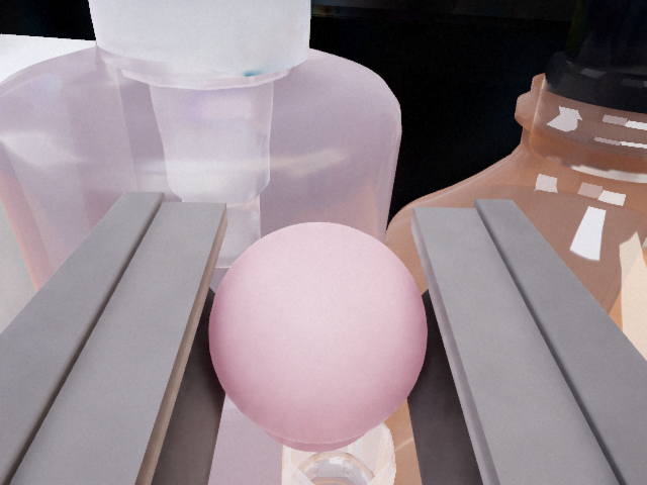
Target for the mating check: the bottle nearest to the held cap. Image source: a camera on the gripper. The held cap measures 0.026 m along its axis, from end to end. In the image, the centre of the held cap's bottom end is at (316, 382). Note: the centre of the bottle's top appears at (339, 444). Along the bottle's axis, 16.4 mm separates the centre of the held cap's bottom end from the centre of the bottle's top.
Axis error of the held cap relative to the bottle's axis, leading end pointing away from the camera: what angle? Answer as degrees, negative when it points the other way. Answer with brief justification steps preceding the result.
If it were straight, the held cap would be seen about 41° from end-on
It's seen about 28° from end-on
Its rear end leans 41 - 28 = 13° toward the camera, so its leading end points away from the camera
So: 13
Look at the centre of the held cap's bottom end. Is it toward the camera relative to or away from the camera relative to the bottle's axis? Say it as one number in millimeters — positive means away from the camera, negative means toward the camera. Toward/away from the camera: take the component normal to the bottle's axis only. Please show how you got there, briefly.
Leading end at (316, 382), bottle at (339, 444)
Gap along the axis ≈ 16.4 mm
Pushed straight on, it lands at (312, 454)
Its miss has a component of 11.7 px toward the camera
Scale that way ≈ 5.69 px/mm
Offset = 11.7 / 5.69 = 2.1 mm
So: -2.1
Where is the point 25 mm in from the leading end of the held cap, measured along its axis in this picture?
(320, 263)
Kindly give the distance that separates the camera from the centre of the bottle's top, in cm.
8.7 cm
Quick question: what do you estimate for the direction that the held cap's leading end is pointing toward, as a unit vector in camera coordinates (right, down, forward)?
[-0.03, 0.68, 0.73]
